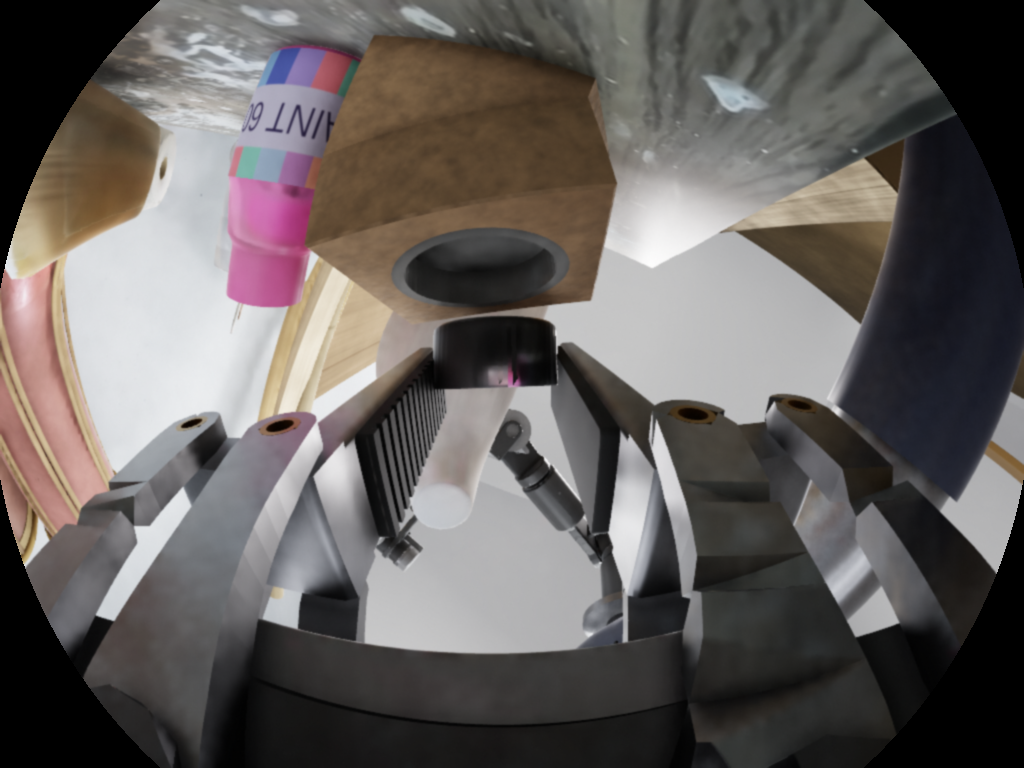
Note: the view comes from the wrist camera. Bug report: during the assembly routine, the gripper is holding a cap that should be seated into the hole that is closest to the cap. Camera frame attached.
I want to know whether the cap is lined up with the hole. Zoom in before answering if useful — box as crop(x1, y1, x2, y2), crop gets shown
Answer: crop(340, 210, 610, 480)
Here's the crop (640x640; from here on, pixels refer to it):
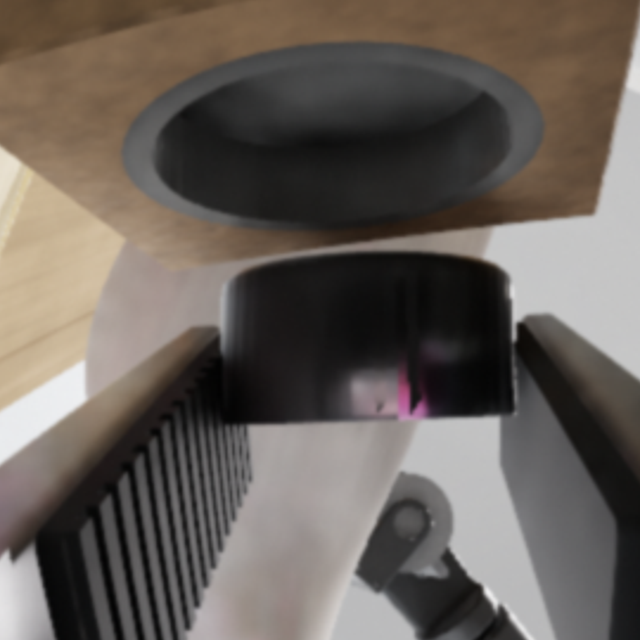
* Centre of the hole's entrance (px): [334, 156]
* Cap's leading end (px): [366, 277]
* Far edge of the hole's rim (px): [341, 220]
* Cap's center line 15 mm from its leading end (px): [370, 400]
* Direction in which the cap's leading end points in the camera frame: [-0.04, -1.00, 0.00]
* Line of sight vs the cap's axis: 80.6°
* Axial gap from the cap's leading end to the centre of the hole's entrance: 8.0 mm
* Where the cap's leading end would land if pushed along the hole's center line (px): [361, 216]
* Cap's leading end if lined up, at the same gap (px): [339, 227]
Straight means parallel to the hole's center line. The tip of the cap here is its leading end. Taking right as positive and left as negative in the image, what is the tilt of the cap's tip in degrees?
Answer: 2.8°
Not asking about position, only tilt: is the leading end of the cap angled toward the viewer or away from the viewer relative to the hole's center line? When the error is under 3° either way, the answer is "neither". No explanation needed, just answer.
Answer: Toward
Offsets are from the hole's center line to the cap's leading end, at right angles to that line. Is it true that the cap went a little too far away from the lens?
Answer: Yes
